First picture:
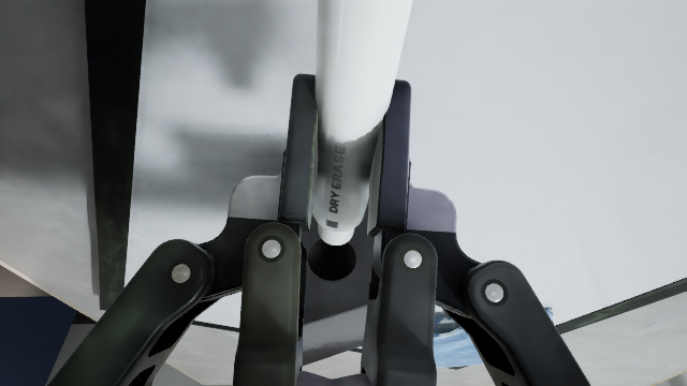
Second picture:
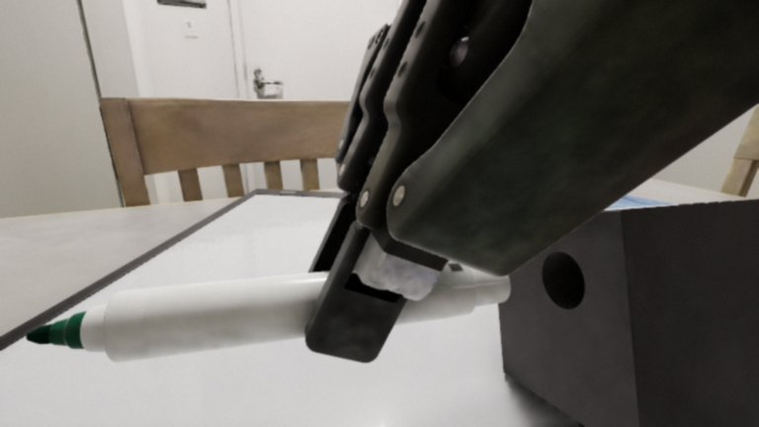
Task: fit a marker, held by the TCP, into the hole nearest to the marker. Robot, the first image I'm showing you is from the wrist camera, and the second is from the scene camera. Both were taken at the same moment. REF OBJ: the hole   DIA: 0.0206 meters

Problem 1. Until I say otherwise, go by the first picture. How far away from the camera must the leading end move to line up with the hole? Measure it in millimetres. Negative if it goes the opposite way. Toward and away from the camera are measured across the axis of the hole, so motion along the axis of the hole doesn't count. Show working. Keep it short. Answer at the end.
The first picture: leading end at (335, 231), hole at (332, 258)
The second picture: leading end at (500, 282), hole at (561, 280)
Let g be the gap along the axis, d the offset away from the first picture's camera, and s the offset to the right in the first picture
s ≈ 0.5 mm
In the first picture it looks 9.9 mm out along the axis: 0.46 g + 0.89 d = 9.9
In the second picture it looks 18.7 mm out along the axis: 0.76 g + 0.38 d + 0.52 s = 18.7
Solving: g = 25.2 mm, d = -1.9 mm
Answer: +1.9
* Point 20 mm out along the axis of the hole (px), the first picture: (334, 233)
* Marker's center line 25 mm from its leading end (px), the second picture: (432, 290)
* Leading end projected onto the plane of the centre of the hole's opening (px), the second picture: (561, 274)
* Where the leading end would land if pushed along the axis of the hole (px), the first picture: (332, 262)
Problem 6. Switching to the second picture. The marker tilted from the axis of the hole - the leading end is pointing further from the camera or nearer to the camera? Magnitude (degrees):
1° nearer
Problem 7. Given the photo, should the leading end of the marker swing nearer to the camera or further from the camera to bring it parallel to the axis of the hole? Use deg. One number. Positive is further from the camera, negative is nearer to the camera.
+1
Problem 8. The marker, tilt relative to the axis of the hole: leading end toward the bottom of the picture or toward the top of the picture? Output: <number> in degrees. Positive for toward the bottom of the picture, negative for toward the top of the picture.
+1
